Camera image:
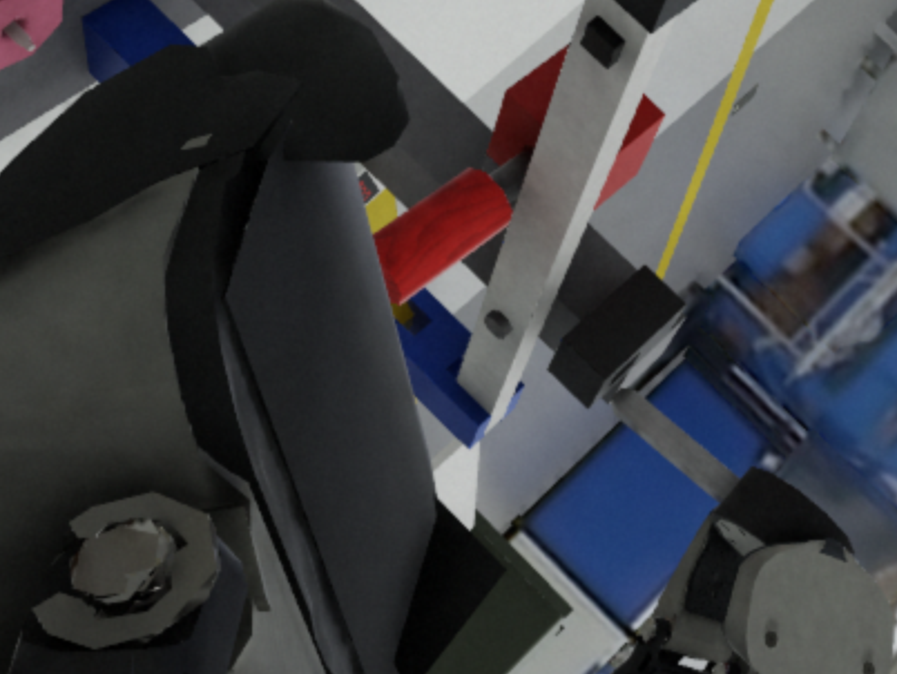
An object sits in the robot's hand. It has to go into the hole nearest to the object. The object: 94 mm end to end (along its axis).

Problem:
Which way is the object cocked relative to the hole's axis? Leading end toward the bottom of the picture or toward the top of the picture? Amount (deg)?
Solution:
4° down

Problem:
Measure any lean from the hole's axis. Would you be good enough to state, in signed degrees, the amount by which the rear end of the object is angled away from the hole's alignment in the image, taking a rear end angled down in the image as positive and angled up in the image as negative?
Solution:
-4°

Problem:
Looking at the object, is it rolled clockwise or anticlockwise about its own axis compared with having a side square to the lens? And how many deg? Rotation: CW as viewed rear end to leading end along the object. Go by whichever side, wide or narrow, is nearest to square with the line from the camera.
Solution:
Hard to tell from this view: probably between 40° clockwise and 2° clockwise. I'd look again from closer, or from another side.

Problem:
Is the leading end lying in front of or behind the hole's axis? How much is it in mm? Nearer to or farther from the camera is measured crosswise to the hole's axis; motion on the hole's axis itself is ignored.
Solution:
Hard to tell from this view: somewhere between 18.0 mm in front and 11.0 mm behind. A closer look or another angle would help.

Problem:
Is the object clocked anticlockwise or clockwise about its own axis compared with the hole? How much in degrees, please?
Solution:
Hard to tell from this view: somewhere between 18° clockwise and 21° anticlockwise. A closer look or another angle would help.

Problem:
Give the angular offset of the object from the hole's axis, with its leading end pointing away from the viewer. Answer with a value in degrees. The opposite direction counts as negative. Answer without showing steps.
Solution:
-1

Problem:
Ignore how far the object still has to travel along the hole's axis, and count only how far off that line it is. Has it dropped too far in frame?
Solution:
Yes

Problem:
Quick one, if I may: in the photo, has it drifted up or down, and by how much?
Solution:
Down, 8.3 mm
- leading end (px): (615, 394)
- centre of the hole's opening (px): (624, 369)
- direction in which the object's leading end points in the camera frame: [-0.77, -0.63, 0.08]
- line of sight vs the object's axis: 85°
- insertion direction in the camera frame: [-0.73, -0.68, 0.11]
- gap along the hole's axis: 4.1 mm
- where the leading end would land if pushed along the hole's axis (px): (606, 386)
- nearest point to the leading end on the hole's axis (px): (633, 377)
